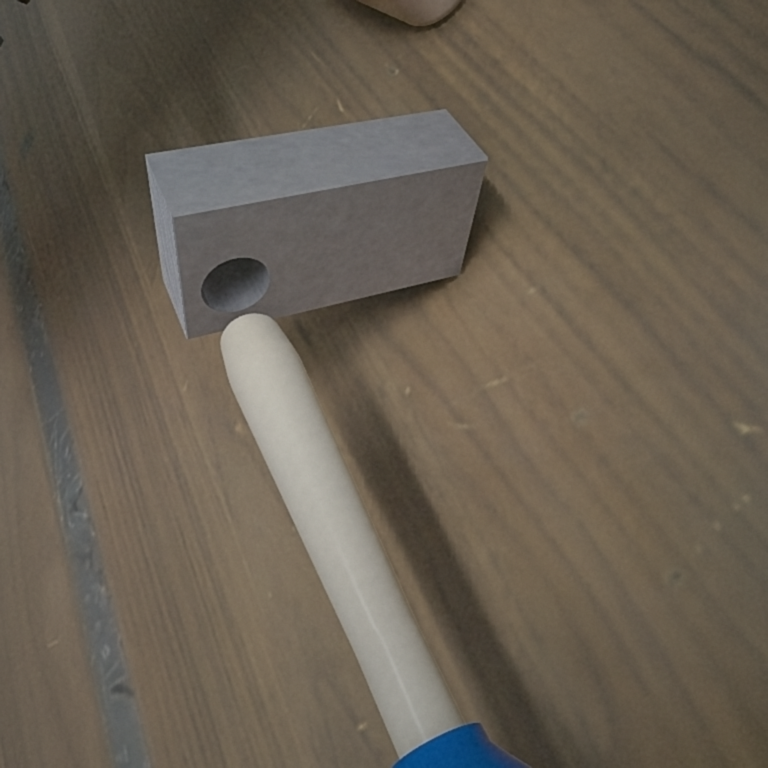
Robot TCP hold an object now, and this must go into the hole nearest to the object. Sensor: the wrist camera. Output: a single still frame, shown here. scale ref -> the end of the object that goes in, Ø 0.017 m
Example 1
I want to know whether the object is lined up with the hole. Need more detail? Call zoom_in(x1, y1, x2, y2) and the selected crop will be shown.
zoom_in(110, 80, 530, 500)
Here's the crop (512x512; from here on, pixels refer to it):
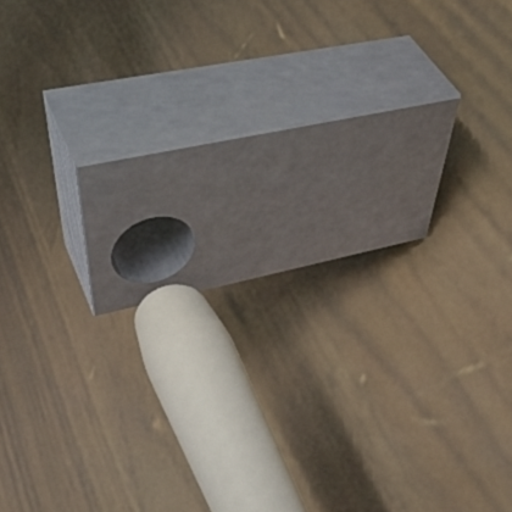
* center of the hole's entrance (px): (153, 250)
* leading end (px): (166, 304)
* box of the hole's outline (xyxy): [111, 216, 195, 282]
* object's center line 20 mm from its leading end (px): (199, 377)
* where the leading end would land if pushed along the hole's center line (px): (139, 246)
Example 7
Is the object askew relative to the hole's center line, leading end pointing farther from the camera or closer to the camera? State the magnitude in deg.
1° farther
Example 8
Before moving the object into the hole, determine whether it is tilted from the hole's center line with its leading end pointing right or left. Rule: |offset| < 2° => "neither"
neither
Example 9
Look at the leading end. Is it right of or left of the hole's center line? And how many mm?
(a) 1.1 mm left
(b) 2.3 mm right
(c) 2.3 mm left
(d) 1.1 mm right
c
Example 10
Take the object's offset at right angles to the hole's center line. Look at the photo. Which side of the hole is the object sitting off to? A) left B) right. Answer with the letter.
A
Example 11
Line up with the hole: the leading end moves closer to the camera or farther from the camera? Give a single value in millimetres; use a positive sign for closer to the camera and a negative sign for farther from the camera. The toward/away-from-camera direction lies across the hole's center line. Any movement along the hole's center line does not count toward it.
-2.7
